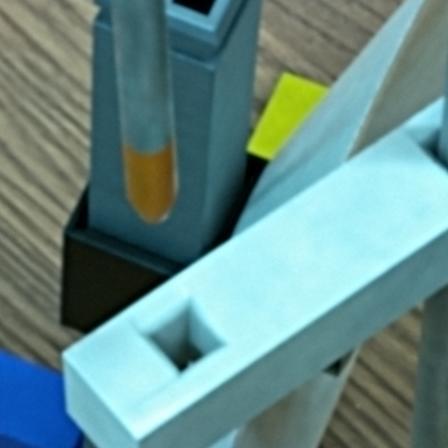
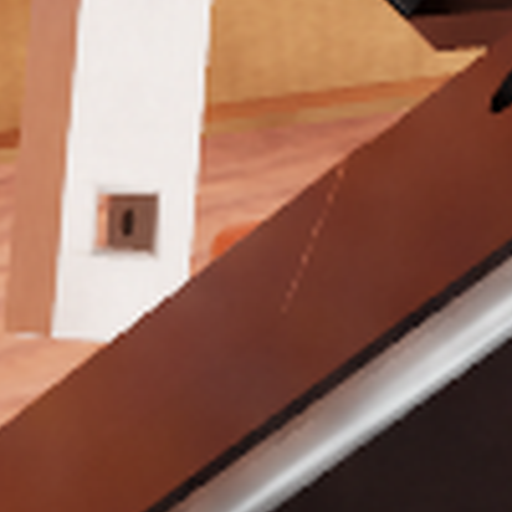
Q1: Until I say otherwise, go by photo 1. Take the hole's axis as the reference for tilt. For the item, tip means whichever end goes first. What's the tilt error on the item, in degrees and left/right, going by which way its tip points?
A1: 2° right

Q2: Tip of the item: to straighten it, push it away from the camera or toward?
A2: Away

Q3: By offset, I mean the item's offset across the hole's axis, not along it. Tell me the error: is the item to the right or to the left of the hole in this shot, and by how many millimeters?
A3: To the left, 3.2 millimeters

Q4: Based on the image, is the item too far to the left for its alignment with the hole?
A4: Yes

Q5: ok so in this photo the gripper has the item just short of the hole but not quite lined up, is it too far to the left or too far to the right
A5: too far to the left
